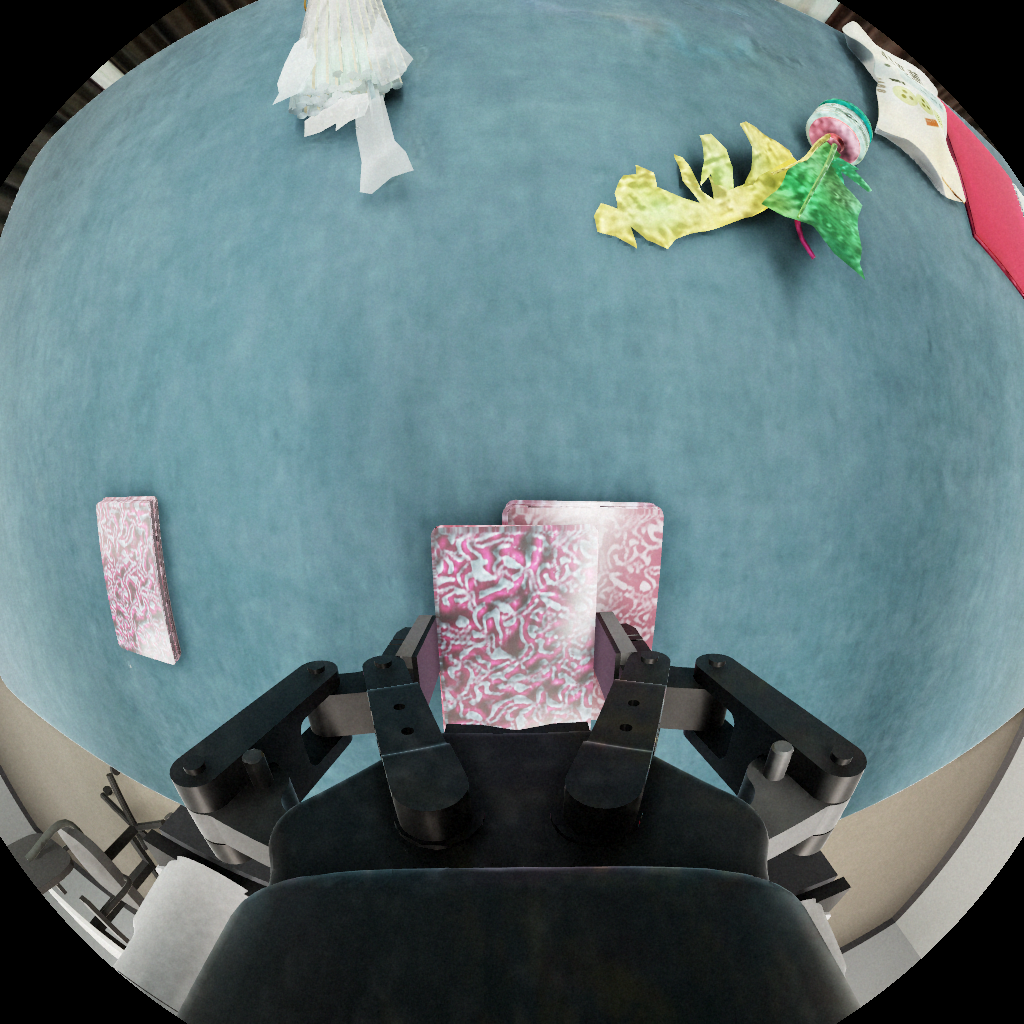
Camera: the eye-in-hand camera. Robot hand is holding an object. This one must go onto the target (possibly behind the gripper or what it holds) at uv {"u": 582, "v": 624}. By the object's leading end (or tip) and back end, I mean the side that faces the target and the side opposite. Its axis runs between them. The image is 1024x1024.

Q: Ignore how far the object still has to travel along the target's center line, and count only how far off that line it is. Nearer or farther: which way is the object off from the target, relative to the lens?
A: Farther
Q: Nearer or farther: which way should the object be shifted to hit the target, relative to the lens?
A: Nearer
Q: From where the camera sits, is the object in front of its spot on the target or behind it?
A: behind
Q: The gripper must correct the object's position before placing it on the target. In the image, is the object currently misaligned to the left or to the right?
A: To the left
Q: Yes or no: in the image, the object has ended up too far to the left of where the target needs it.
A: Yes
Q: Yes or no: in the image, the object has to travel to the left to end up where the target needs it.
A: No
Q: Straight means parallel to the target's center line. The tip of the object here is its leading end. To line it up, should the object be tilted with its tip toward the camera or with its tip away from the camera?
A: Tilt it 1.6° with its tip toward the camera.
